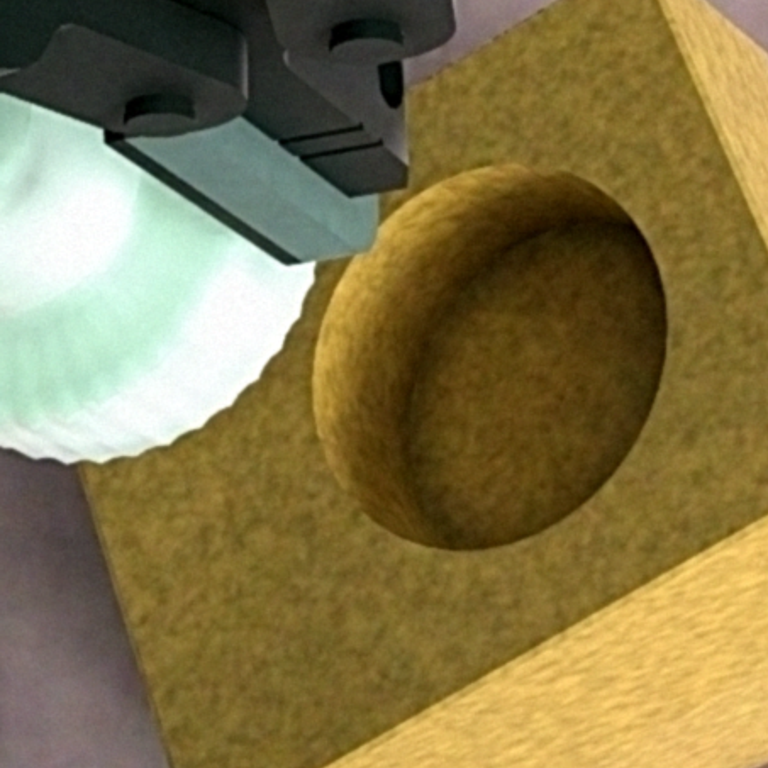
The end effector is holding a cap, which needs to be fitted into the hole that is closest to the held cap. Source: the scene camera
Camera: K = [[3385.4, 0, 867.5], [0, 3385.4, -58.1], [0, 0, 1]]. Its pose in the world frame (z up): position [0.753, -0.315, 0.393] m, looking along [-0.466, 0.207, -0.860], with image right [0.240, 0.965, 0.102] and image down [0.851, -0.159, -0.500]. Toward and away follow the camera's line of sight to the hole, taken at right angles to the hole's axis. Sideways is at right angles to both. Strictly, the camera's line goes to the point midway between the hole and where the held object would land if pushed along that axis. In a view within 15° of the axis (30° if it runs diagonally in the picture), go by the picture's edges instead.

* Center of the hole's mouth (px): (486, 353)
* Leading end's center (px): (116, 238)
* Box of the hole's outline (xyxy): [313, 164, 667, 550]
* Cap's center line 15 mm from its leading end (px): (31, 188)
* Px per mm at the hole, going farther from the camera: 8.2
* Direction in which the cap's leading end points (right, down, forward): [0.27, 0.35, 0.90]
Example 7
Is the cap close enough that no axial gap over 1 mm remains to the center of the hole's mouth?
No
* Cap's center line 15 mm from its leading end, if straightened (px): (14, 185)
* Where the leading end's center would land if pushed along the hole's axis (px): (480, 426)
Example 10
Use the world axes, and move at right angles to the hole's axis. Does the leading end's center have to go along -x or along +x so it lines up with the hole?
-x
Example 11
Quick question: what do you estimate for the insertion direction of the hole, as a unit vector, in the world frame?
[0.00, 0.48, -0.88]
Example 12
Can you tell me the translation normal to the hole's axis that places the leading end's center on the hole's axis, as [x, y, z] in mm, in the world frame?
[-7.4, 2.0, 1.1]
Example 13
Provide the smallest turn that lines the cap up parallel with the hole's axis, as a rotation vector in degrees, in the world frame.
[6, -3, -2]
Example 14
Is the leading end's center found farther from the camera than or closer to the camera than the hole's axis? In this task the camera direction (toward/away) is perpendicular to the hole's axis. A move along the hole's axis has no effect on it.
Closer
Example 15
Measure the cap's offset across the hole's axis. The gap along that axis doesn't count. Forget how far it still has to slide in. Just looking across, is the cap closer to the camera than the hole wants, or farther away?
closer
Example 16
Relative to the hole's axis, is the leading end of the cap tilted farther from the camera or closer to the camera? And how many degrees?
Farther, 6°
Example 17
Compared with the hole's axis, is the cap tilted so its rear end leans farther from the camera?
No
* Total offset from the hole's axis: 7.8 mm
